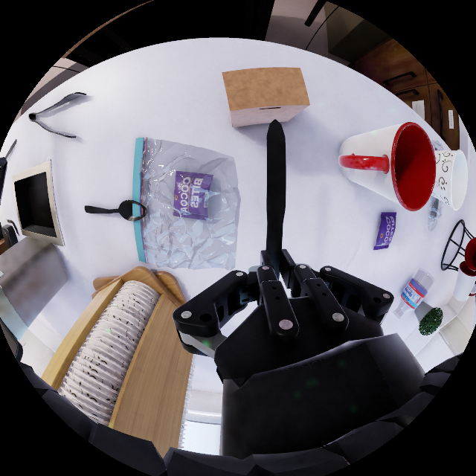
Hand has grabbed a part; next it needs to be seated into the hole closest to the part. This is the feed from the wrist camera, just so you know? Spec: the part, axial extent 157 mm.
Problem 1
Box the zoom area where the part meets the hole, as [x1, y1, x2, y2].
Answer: [220, 90, 330, 200]
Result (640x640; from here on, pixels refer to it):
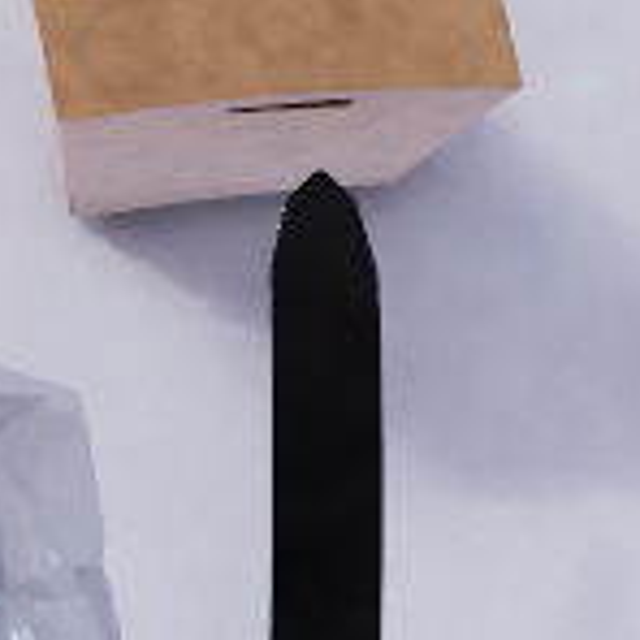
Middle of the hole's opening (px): (288, 107)
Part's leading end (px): (320, 170)
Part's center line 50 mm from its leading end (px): (325, 500)
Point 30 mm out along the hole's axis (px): (323, 294)
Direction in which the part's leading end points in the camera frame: [-0.02, -0.93, -0.36]
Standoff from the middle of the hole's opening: 11.2 mm
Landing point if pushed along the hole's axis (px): (306, 100)
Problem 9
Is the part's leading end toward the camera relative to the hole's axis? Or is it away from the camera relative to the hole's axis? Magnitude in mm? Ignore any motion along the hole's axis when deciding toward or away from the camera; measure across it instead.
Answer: Unclear from this view: probably between 4.0 mm toward and 7.0 mm away. I'd look again from closer, or from another side.
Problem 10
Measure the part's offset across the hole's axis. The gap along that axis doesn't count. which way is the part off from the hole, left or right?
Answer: right
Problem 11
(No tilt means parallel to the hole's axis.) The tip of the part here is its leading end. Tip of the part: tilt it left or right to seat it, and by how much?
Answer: Left by 8°
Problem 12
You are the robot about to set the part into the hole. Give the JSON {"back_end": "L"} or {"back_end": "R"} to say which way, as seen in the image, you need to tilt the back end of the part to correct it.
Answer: {"back_end": "R"}
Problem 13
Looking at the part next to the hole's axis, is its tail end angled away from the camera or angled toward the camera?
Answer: Toward
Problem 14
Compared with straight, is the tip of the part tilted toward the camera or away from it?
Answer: The tip is tilted 6° away from the camera.
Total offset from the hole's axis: 3.7 mm
